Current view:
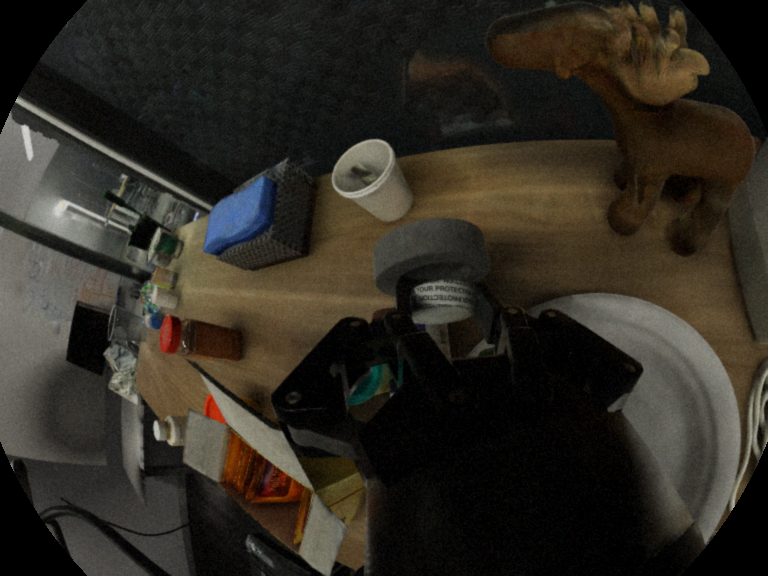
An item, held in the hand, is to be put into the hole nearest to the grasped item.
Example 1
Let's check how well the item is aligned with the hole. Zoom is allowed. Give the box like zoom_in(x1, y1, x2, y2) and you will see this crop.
zoom_in(310, 230, 480, 400)
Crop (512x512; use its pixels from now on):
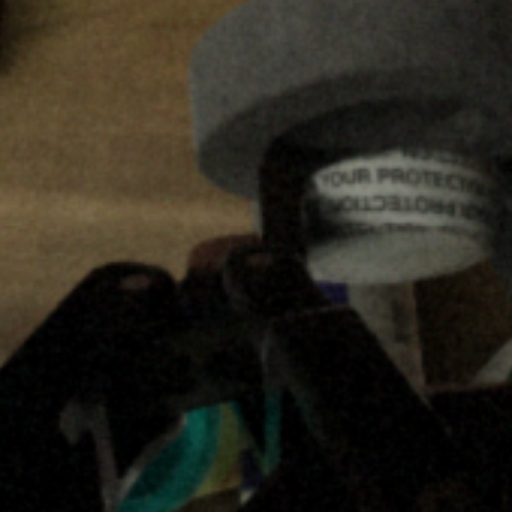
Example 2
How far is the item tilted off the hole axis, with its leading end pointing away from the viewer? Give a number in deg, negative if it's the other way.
3.0
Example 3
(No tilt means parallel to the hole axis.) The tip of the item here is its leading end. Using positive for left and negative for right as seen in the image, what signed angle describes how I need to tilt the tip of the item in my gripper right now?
2.6°
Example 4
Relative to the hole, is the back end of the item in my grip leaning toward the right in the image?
No
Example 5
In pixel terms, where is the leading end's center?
[391, 185]
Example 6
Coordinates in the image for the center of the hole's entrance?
[373, 147]
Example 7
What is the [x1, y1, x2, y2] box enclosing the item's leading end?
[295, 145, 486, 219]
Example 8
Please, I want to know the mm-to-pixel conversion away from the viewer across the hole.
1.7
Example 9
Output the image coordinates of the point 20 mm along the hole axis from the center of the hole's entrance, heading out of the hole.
[388, 241]
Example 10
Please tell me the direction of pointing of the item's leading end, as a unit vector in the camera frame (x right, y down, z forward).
[-0.04, -0.92, 0.39]
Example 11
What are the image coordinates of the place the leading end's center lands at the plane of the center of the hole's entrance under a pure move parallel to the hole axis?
[384, 145]
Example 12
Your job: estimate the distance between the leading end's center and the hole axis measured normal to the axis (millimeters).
2 mm
